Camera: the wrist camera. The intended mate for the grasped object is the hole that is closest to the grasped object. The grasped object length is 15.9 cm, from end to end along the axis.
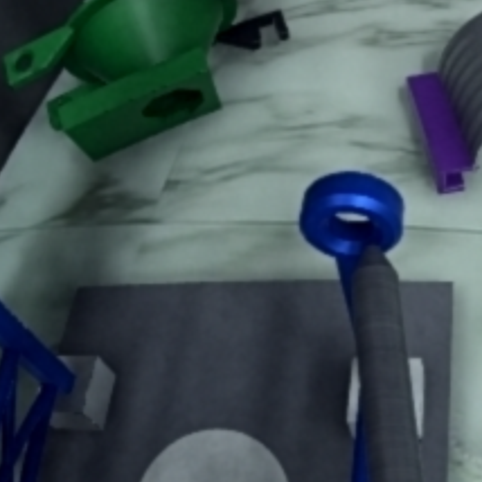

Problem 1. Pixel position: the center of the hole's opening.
(349, 234)

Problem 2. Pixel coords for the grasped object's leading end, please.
(371, 248)

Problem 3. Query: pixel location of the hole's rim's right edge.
(380, 237)

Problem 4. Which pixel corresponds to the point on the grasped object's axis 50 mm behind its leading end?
(390, 431)

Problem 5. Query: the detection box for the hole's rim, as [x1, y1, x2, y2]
[319, 215, 380, 252]

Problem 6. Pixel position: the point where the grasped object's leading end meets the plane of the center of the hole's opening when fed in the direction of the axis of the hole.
(374, 229)

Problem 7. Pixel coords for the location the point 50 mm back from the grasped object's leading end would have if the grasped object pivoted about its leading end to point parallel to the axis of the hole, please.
(353, 431)

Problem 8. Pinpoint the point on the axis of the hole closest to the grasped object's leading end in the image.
(346, 253)

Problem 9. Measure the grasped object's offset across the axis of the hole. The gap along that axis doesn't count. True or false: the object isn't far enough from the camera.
True

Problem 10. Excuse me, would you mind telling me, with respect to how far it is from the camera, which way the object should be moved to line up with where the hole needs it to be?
Farther from the camera

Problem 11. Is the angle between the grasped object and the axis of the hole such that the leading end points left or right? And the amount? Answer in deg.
Left, 9°

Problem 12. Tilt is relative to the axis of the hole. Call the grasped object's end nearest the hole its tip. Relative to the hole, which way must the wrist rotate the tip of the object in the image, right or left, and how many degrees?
Right, 9 degrees

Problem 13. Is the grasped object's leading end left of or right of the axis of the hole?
Right

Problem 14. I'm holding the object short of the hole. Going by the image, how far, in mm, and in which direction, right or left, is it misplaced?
6.2 mm, right
